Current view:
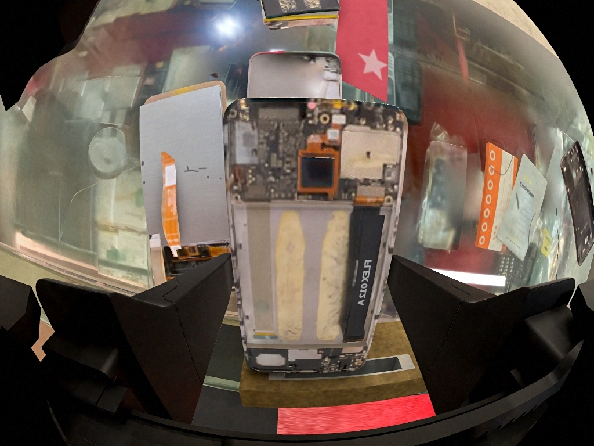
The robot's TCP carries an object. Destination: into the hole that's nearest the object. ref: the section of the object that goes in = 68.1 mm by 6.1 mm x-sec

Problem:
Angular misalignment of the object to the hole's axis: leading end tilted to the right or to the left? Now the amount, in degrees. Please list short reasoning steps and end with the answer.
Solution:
Leading end at (305, 369)
50 mm back along its center line: (309, 305)
If it were straight, that would be at (309, 305)
The difference has a component of 0.6 px to the left
At about 2.12 px/mm, that's 0.6 / 2.12 = 0.3 mm
Its rear end leans asin(0.3 / 50) = 0° that way
Final answer: 0°
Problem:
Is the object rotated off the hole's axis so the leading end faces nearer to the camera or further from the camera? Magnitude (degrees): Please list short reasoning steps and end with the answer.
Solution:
Leading end at (305, 369)
50 mm back along its center line: (309, 305)
If it were straight, that would be at (309, 305)
The difference has a component of 0.2 px nearer to the camera
At about 1.31 px/mm, that's 0.2 / 1.31 = 0.2 mm
Its rear end leans asin(0.2 / 50) = 0° that way
Final answer: 0°
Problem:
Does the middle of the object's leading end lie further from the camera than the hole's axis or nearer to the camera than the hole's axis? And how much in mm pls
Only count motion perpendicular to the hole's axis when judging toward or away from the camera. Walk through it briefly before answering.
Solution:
Leading end at (305, 369), hole at (344, 369)
Gap along the axis ≈ 2.3 mm
Pushed straight in, it lands at (305, 371)
Its miss has a component of 7.5 px nearer to the camera
Scale that way ≈ 1.27 px/mm
Offset = 7.5 / 1.27 = 5.9 mm
Final answer: Nearer, 5.9 mm
